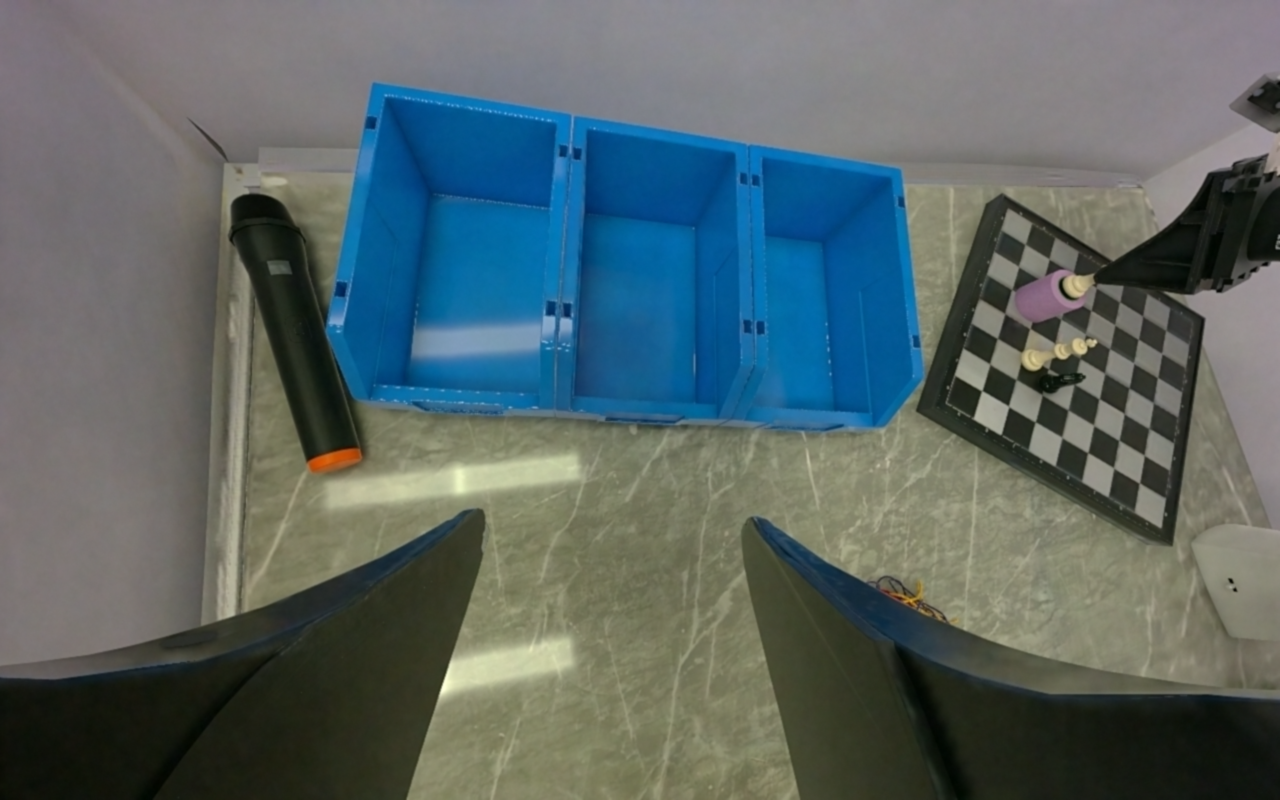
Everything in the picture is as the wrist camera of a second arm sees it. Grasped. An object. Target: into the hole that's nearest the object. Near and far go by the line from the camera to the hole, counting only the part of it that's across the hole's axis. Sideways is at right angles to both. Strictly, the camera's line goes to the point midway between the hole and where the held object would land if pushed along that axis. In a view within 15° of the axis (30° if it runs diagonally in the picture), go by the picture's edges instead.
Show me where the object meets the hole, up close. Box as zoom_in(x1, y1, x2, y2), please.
zoom_in(1020, 230, 1120, 330)
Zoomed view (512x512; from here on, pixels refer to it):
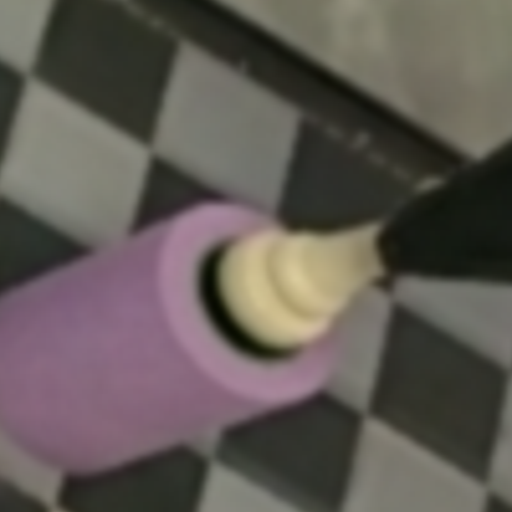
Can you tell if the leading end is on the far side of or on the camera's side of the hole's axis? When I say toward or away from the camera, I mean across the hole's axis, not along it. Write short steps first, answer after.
Leading end at (264, 294), hole at (251, 301)
Gap along the axis ≈ 1.1 mm
Pushed straight in, it lands at (258, 296)
Its miss has a component of 8.2 px away from the camera
Scale that way ≈ 3.42 px/mm
Offset = 8.2 / 3.42 = 2.4 mm
=> Far side
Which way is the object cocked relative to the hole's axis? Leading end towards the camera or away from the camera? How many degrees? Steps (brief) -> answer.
If it were straight, the object would be seen about 59° from end-on
It's seen about 62° from end-on
Its back end leans 62 - 59 = 3° away from the camera, so its leading end points towards the camera
=> Towards, 3°
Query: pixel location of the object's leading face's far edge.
(300, 279)
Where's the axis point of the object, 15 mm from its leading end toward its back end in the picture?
(347, 260)
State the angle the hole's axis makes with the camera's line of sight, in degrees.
58°
